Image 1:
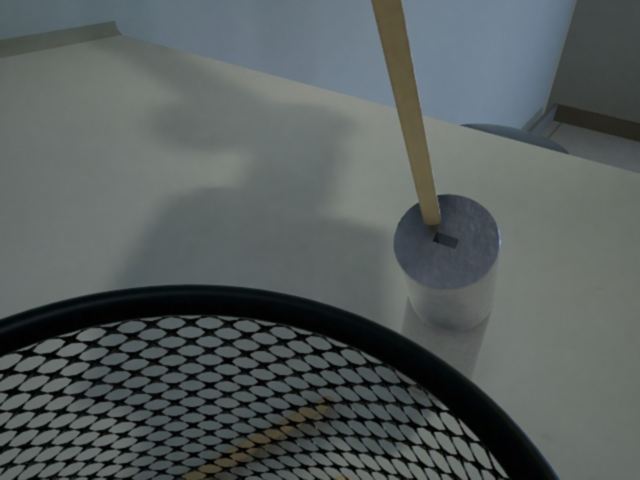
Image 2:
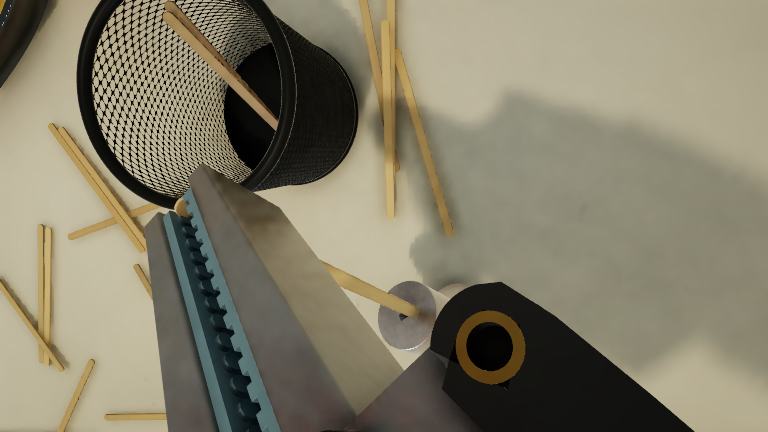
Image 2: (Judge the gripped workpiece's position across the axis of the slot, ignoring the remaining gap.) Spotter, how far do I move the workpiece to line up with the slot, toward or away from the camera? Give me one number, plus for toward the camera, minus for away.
-6 mm

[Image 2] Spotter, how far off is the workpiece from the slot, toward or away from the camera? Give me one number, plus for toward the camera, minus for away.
+6 mm

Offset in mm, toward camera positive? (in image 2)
6 mm

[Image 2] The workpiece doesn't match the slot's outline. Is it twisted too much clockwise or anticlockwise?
anticlockwise

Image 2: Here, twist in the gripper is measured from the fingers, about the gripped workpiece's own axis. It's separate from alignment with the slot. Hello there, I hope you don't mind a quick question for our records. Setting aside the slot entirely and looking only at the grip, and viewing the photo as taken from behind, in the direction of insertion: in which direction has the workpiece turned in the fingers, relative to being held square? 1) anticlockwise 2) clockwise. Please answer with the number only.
1

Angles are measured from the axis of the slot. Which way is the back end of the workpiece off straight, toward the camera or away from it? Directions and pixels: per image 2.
Toward the camera, by 2°.

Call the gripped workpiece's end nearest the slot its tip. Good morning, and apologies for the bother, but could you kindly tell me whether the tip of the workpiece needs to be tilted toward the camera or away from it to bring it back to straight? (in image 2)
Toward

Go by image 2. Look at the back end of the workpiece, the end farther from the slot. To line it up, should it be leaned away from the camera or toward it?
Away
